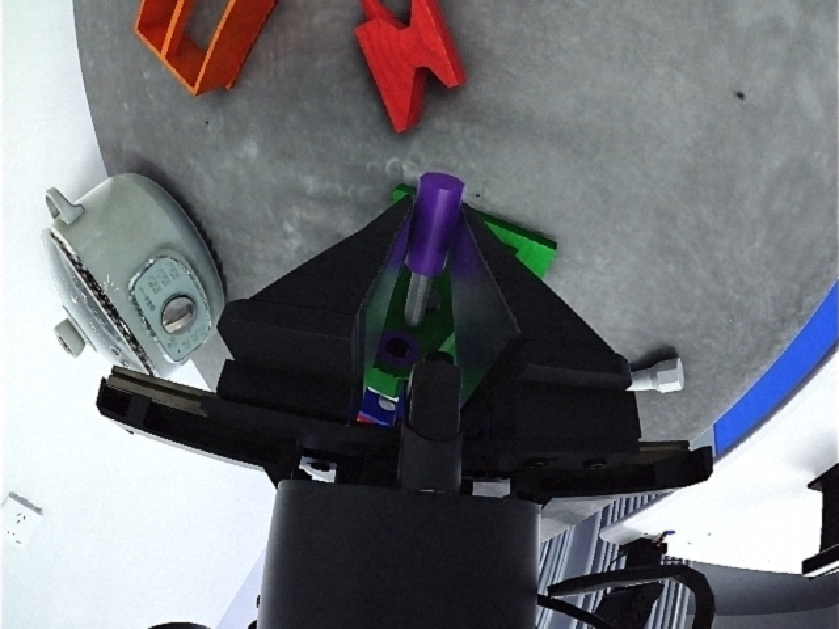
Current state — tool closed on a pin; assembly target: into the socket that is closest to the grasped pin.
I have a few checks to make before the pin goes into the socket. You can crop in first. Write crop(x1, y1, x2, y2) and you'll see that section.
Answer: crop(340, 230, 480, 370)
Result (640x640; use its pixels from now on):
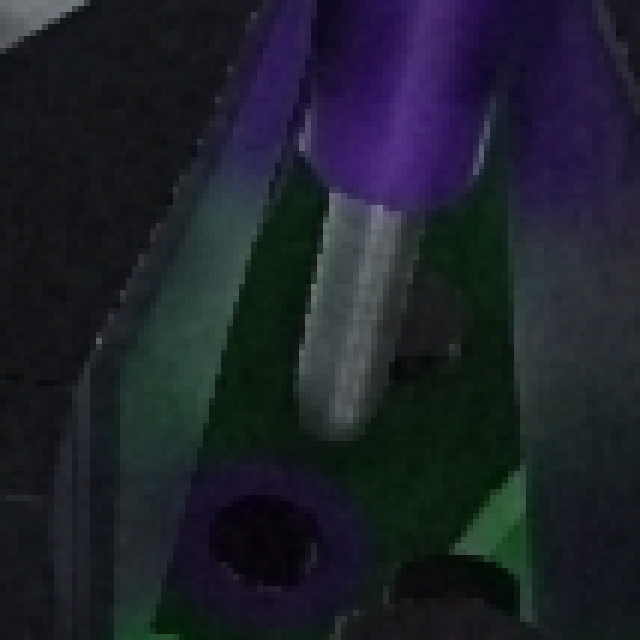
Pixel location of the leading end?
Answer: [332, 422]
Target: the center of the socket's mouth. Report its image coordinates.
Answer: [266, 542]
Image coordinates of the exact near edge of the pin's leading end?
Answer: [328, 446]
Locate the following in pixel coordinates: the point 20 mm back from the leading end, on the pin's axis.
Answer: [369, 248]
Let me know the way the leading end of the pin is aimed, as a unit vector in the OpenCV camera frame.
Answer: [-0.17, 0.74, 0.66]
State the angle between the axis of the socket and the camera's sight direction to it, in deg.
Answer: 38
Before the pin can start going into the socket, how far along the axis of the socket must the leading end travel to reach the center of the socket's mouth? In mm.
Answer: 2 mm
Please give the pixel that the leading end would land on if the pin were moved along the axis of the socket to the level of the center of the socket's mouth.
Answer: [329, 436]
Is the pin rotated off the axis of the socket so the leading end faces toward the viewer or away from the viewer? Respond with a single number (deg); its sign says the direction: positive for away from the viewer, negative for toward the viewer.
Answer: -5
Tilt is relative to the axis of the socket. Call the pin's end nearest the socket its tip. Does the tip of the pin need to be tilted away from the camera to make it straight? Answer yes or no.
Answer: yes
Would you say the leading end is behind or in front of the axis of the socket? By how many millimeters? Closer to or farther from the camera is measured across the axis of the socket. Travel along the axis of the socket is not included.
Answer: 14 mm behind
